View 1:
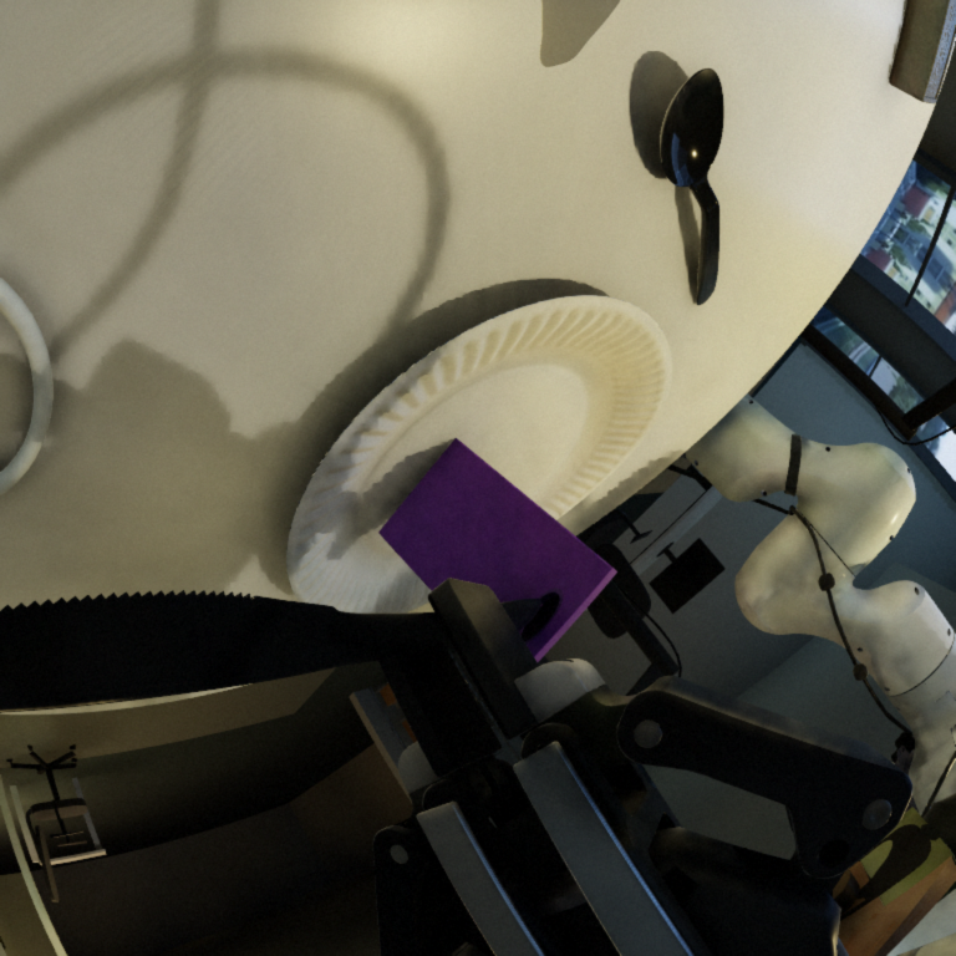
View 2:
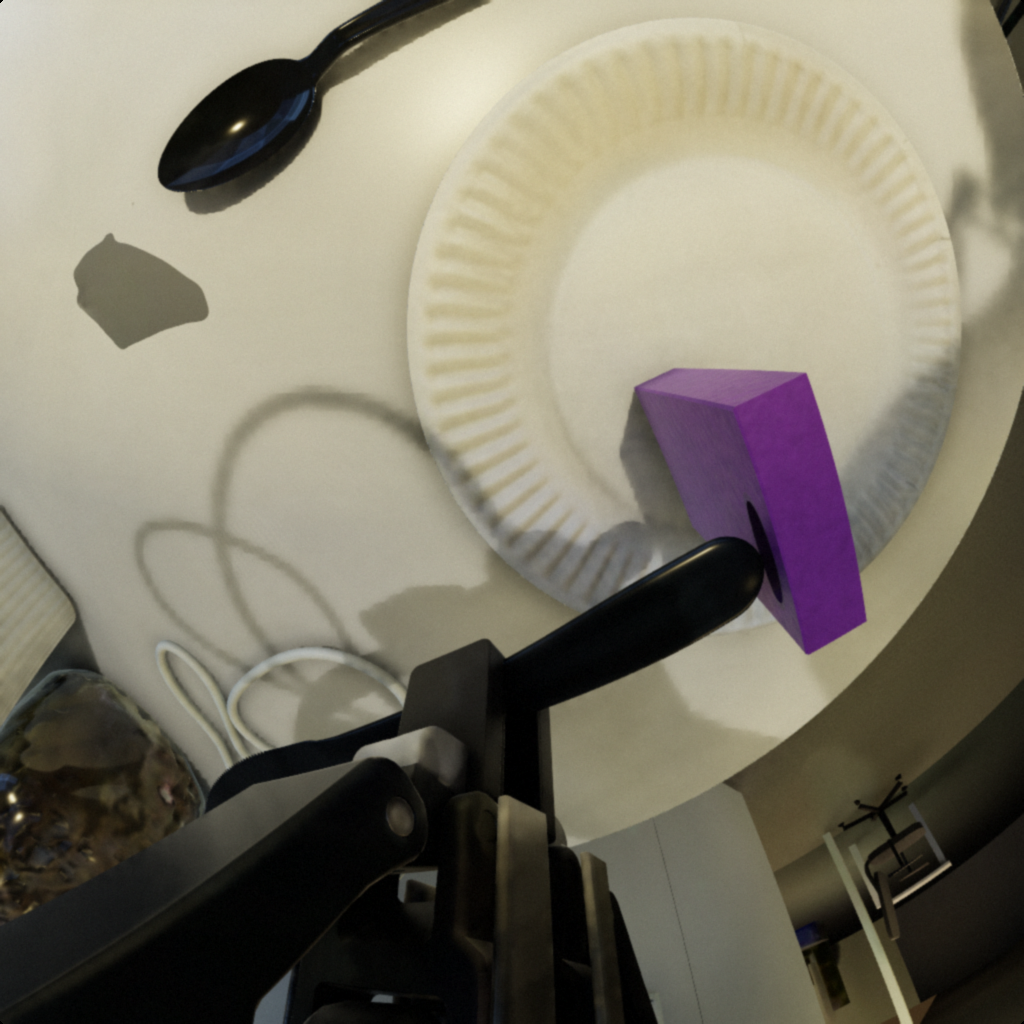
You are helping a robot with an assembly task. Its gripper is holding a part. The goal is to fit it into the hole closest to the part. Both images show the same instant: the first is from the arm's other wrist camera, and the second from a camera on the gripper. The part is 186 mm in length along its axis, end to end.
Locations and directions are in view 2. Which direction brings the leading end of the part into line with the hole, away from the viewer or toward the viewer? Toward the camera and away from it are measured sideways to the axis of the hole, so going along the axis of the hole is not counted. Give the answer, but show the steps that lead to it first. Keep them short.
View 2: leading end at [760, 557], hole at [765, 554]
View 1: leading end at [529, 617], hole at [535, 618]
Let g be the gap along the axis, d the offset away from view 2's camera, and s the offset downward in view 2
s ≈ 0.0 mm
In view 2 it looks 1.4 mm out along the axis: 0.97 g + 0.25 d = 1.4
In view 1 it looks 2.0 mm out along the axis: 0.27 g + 0.95 d + 0.16 s = 2.0
Solving: g = 1.0 mm, d = 1.8 mm
Final answer: Toward
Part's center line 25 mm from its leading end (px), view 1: [506, 622]
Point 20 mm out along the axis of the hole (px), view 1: [519, 618]
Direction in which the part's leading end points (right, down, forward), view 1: [0.41, 0.21, 0.89]
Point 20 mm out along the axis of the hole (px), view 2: [681, 596]
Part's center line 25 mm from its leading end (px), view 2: [658, 617]
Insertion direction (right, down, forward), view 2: [0.89, -0.42, -0.17]
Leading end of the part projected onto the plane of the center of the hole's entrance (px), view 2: [764, 555]
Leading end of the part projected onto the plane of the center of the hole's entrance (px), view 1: [530, 617]
